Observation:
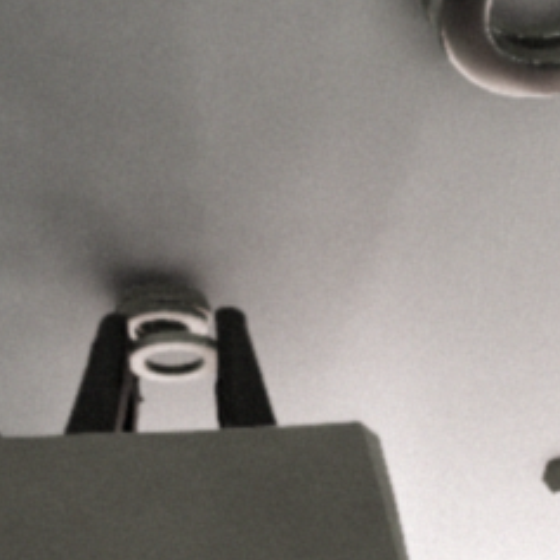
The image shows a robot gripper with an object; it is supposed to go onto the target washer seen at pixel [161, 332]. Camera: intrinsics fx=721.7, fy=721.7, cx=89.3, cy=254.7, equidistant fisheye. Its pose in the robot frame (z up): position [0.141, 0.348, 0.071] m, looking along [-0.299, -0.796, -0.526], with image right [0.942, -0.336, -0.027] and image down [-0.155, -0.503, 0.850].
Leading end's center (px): (173, 353)
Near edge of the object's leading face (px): (173, 331)
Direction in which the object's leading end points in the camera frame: [0.04, -0.85, 0.53]

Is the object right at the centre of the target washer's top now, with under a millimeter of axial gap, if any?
No
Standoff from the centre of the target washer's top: 8 mm
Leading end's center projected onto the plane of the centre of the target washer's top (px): (172, 315)

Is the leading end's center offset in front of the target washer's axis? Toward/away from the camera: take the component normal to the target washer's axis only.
Yes

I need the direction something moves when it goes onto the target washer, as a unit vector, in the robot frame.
[0.00, 0.00, -1.00]

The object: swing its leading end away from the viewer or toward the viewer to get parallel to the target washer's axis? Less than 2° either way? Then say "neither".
neither

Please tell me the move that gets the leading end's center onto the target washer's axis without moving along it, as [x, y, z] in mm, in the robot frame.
[-3.9, -6.8, 0.0]

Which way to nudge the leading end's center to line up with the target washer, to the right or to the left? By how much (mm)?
Left, 2 mm

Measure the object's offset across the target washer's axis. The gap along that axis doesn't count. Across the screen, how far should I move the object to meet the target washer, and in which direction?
2 mm to the left
